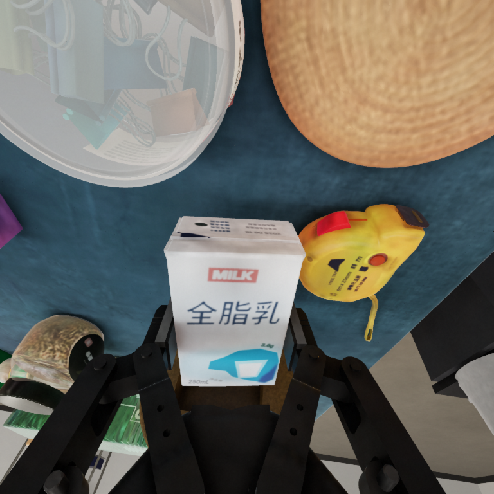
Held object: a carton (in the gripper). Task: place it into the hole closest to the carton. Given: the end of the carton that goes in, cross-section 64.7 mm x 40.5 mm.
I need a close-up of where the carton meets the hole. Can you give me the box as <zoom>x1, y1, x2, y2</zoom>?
<zoom>80, 140, 370, 430</zoom>
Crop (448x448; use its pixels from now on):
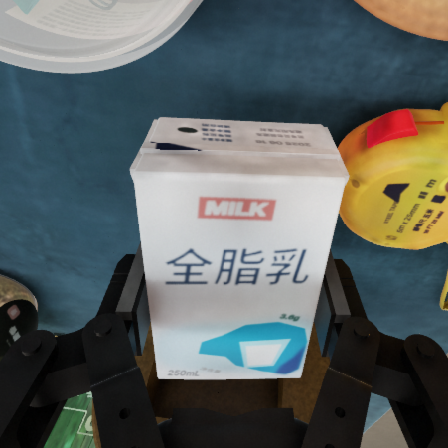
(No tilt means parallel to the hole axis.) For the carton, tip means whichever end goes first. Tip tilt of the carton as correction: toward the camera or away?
As correction, the tip should be tilted 11° away from the camera.
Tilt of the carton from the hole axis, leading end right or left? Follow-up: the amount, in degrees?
left, 1°
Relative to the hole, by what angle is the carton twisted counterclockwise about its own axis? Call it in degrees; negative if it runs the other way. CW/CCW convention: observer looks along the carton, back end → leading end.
7
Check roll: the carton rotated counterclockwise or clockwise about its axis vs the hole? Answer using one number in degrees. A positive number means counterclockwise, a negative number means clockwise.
7
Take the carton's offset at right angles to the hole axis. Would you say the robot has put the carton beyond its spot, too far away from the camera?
Yes
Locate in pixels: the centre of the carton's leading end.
(231, 339)
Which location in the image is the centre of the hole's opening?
(217, 373)
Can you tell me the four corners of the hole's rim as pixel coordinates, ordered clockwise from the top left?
(164, 323), (285, 339), (280, 434), (137, 414)
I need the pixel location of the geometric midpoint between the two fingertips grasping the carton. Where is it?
(235, 261)
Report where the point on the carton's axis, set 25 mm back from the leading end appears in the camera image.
(233, 304)
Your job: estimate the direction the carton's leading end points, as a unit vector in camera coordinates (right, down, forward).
[-0.07, 0.85, 0.52]
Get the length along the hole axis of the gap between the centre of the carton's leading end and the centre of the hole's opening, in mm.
31.5 mm
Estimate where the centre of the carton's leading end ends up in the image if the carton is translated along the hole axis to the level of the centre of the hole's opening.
(230, 364)
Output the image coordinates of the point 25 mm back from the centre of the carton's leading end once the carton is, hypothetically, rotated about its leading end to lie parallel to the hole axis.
(232, 314)
